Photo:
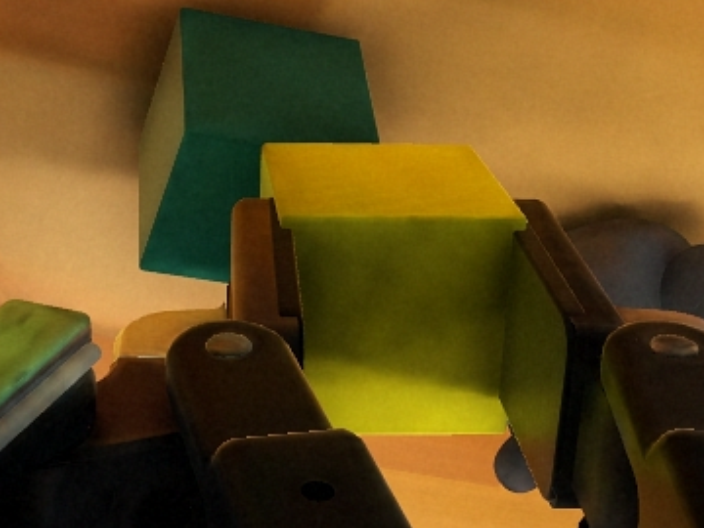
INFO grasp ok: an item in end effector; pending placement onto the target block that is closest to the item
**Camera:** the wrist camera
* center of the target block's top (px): (258, 220)
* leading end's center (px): (360, 240)
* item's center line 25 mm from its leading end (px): (391, 314)
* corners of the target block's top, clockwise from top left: (185, 129), (388, 164), (322, 300), (136, 272)
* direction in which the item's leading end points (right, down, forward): [-0.03, -0.30, 0.95]
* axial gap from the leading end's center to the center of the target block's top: 7.5 mm
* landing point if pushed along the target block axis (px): (354, 202)
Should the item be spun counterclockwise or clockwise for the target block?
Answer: Clockwise
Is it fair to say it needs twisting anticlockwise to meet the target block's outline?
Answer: No
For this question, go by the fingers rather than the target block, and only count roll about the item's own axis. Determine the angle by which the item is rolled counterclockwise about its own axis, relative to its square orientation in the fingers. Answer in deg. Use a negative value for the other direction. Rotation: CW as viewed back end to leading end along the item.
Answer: -0.7
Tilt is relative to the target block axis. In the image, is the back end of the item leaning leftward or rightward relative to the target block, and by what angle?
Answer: Rightward, 3.8°
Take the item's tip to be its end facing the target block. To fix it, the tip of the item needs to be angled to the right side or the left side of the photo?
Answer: It needs to be angled to the right side.
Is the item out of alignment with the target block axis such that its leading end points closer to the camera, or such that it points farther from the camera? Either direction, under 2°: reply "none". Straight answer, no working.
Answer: farther
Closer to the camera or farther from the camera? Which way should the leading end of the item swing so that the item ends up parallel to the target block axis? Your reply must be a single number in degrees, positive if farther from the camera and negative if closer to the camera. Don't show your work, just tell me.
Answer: -24.6
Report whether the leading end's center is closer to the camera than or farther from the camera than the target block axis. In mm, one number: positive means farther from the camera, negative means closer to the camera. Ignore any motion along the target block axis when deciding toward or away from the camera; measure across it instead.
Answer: -1.2
